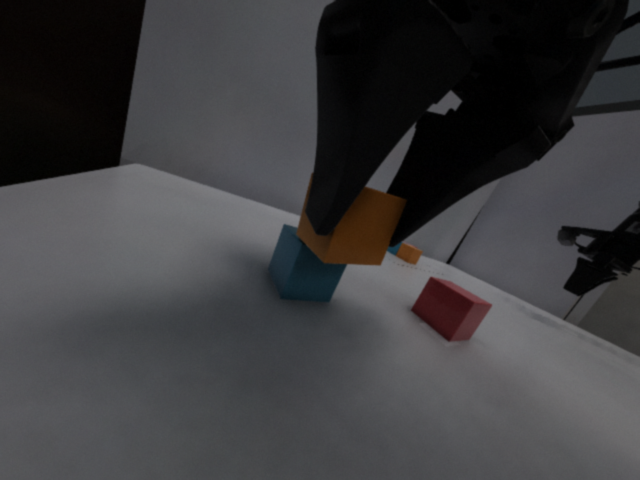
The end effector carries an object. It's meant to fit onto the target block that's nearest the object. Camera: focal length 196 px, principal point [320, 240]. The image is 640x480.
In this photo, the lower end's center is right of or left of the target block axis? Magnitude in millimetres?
15.0 mm right
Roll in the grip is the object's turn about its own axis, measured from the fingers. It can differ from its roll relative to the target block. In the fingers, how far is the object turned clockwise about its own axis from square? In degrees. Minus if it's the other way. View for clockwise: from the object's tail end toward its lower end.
-1
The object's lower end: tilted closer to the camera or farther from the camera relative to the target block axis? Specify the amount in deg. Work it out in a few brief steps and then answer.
If it were straight, the object would be seen about 77° from end-on
It's seen about 72° from end-on
Its tail end leans 77 - 72 = 5° closer to the camera, so its lower end points farther from the camera
So: 5° farther
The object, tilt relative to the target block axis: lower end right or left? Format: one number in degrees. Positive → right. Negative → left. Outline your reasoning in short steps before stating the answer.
Lower end at [336, 249]
20 mm back along its center line: [346, 218]
If it were straight, that would be at [349, 219]
The difference has a component of 3.4 px left
At about 1.68 px/mm, that's 3.4 / 1.68 = 2.0 mm
Its tail end leans asin(2.0 / 20) = 6° that way, so its lower end points right
So: 6
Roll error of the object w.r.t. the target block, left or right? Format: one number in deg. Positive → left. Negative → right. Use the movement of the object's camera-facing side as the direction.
-1
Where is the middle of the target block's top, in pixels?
[316, 238]
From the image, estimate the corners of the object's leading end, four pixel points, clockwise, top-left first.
[295, 234], [344, 240], [381, 266], [323, 263]
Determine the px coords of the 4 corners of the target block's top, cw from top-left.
[283, 223], [326, 235], [352, 255], [302, 243]
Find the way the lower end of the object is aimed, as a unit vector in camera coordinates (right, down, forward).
[-0.27, 0.92, 0.28]
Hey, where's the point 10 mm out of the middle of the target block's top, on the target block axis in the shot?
[321, 226]
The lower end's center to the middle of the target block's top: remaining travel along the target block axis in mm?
3.6 mm
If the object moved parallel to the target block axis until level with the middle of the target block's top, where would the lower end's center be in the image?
[333, 254]
